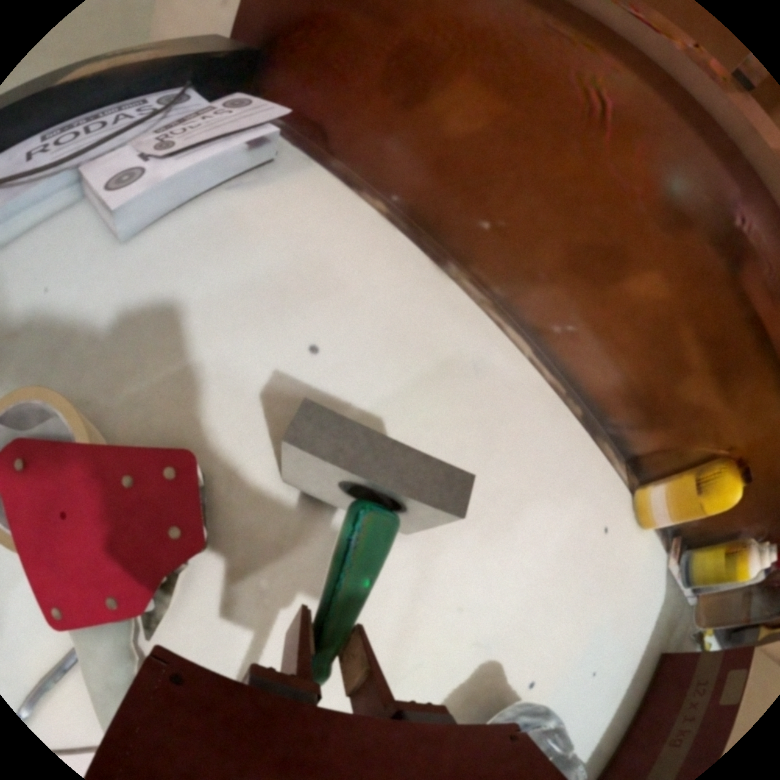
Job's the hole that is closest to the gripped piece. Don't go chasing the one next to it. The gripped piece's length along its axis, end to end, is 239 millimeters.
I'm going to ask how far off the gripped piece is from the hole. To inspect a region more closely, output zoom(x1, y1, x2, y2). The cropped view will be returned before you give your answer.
zoom(220, 450, 510, 740)
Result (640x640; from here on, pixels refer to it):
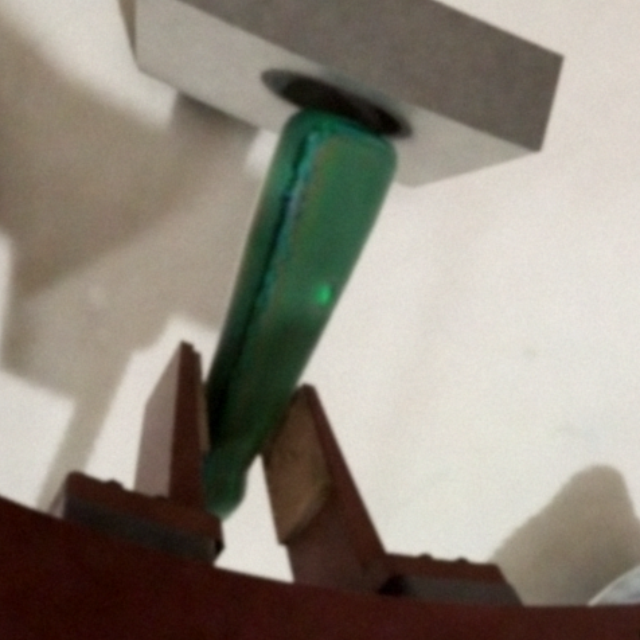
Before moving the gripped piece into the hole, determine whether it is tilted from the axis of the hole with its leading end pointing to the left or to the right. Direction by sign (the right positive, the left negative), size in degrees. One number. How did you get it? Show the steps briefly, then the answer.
Leading end at (347, 129)
50 mm back along its center line: (278, 311)
If it were straight, that would be at (278, 310)
The difference has a component of 0.6 px to the right
At about 4.19 px/mm, that's 0.6 / 4.19 = 0.1 mm
Its rear end leans asin(0.1 / 50) = 0° that way
So: 0
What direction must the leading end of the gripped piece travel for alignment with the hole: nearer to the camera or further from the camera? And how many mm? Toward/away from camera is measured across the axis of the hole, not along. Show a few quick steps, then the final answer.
Leading end at (347, 129), hole at (336, 106)
Gap along the axis ≈ 2.6 mm
Pushed straight in, it lands at (350, 120)
Its miss has a component of 7.9 px further from the camera
Scale that way ≈ 1.0 px/mm
Offset = 7.9 / 1.0 = 7.9 mm
So: Nearer, 7.9 mm
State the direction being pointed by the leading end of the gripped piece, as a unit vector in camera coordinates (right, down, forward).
[0.32, -0.78, 0.54]
